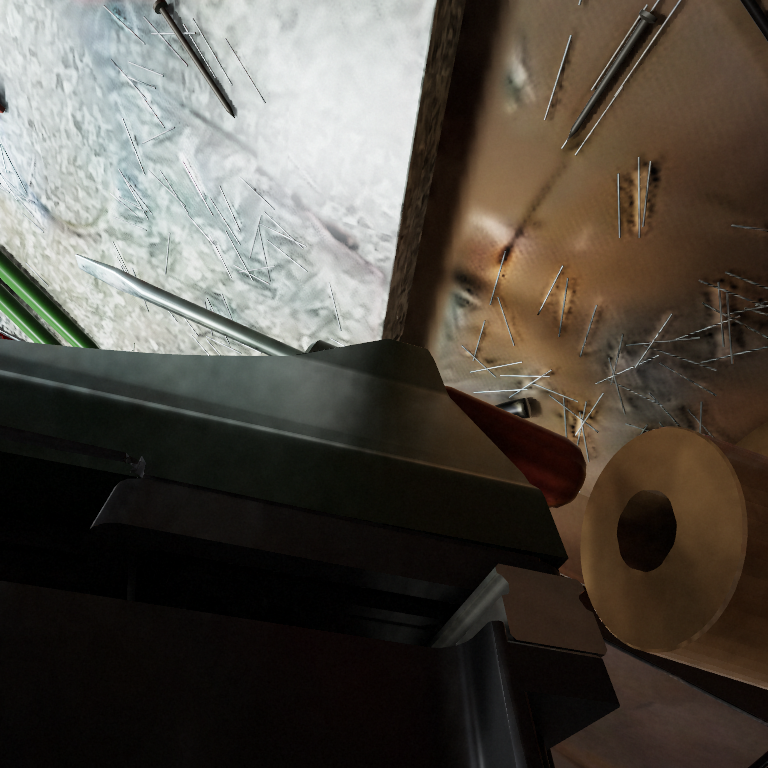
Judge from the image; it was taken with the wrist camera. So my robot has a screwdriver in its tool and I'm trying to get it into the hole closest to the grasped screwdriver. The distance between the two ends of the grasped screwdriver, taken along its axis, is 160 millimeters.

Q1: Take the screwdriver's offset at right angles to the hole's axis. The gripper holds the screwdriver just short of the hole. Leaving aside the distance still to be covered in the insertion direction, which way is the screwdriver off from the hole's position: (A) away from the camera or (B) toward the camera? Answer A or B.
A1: A
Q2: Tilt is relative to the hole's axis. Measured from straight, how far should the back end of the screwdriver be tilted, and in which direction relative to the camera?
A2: 8.2°, toward the camera
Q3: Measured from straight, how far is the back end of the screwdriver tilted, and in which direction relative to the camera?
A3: 8.2°, away from the camera
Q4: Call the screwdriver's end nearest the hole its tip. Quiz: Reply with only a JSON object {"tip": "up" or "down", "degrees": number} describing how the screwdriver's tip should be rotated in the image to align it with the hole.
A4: {"tip": "up", "degrees": 5.7}
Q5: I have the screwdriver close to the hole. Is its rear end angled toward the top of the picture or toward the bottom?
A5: Top
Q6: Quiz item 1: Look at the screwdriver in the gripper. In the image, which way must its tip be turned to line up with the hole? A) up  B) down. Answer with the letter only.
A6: A
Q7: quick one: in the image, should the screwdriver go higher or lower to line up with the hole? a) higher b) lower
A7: b
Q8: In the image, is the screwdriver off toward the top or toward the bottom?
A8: Top
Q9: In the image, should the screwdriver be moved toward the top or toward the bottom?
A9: Bottom
